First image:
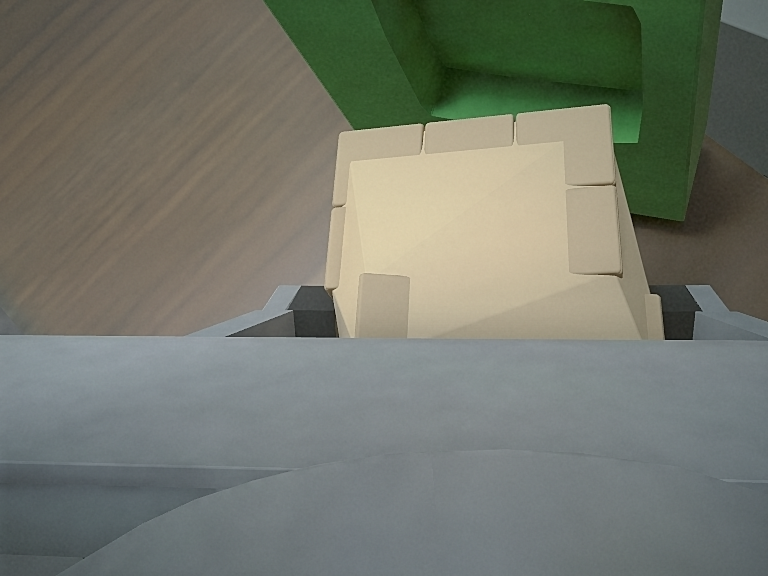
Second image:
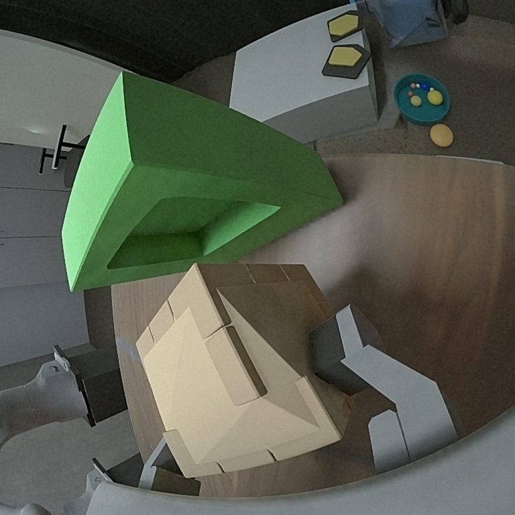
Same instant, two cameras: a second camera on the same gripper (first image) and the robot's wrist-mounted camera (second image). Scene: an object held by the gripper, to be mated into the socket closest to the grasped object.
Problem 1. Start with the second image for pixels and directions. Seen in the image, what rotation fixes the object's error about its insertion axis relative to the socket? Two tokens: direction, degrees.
anticlockwise 2
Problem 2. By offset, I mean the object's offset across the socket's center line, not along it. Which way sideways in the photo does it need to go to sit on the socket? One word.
left
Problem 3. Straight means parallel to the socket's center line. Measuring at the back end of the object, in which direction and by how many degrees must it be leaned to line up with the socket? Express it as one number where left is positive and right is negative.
+5°
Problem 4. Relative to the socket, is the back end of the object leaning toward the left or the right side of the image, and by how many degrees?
Toward the right side, 5 degrees
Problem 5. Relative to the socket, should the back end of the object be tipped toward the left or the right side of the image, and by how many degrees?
Toward the left side, 5 degrees
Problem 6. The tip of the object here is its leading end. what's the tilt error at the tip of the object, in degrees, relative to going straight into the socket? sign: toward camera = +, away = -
-18°
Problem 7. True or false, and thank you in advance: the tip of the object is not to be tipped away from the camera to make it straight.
True
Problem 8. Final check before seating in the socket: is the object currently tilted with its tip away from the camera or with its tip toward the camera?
It is tilted with its tip 18° away from the camera.
